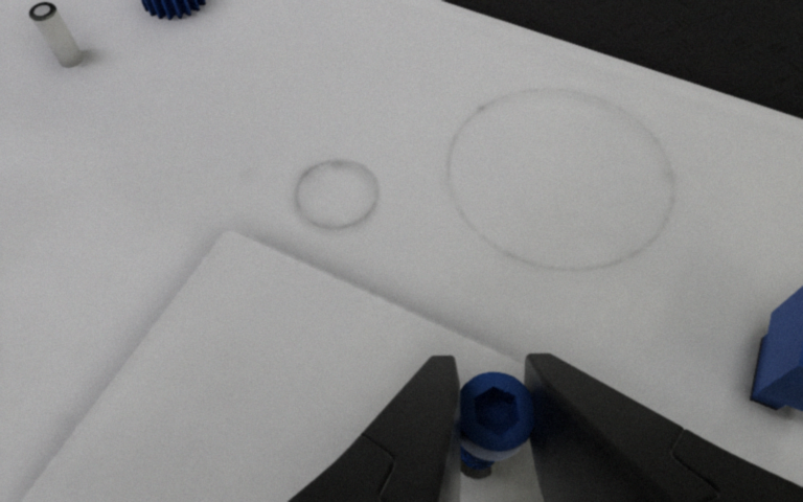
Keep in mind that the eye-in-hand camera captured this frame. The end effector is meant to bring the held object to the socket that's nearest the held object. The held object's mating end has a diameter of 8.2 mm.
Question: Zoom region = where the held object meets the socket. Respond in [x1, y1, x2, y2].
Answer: [420, 390, 530, 500]
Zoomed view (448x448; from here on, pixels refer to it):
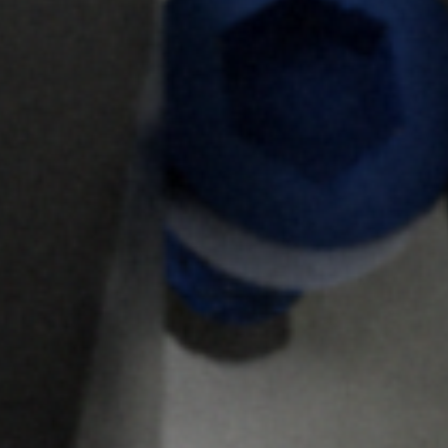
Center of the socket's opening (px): (230, 264)
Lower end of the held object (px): (234, 236)
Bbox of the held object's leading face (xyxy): [149, 149, 320, 325]
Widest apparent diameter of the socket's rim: 192 px
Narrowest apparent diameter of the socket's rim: 179 px
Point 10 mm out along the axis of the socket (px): (250, 215)
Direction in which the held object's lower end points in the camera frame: [0.00, 0.48, 0.87]
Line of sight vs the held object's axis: 14°
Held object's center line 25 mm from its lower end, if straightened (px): (291, 89)
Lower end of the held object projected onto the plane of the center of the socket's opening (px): (229, 249)

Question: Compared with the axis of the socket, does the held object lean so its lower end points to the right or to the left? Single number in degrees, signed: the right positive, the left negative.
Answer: -1

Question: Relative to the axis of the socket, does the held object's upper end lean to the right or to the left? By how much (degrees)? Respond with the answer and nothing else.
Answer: Right, 1°

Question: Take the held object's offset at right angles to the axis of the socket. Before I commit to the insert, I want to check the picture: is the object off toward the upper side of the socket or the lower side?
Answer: It's off toward the upper side in the picture.

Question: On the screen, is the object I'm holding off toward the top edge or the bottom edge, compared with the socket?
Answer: top
